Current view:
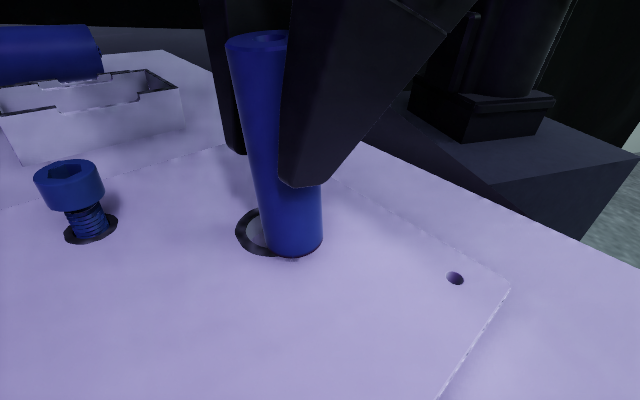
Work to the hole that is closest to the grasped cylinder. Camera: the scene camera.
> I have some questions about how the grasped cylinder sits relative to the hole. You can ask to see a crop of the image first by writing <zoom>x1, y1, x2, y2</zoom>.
<zoom>130, 0, 520, 390</zoom>
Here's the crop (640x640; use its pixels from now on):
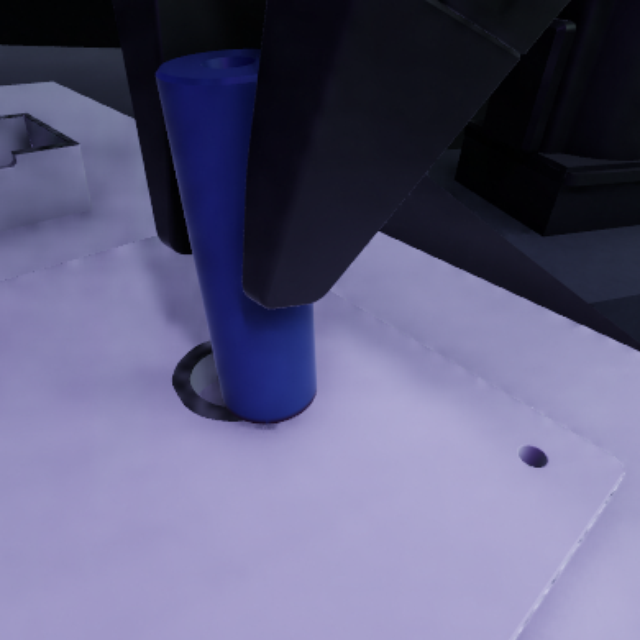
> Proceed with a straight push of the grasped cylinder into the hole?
Not yet. Tilt the grasped cylinder's upper end 6° to the right, pivoting on its lower end. Move the grasped cylinder 5.3 mm to the left and 6.2 mm away from the viewer. Then guide it straight in.
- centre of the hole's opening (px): (238, 373)
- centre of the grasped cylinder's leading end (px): (270, 390)
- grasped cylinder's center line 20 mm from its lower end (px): (257, 289)
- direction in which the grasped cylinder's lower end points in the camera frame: [0.04, 0.79, 0.61]
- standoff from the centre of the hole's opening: 1.6 mm
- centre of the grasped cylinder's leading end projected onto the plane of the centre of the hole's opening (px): (270, 397)
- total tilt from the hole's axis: 6°
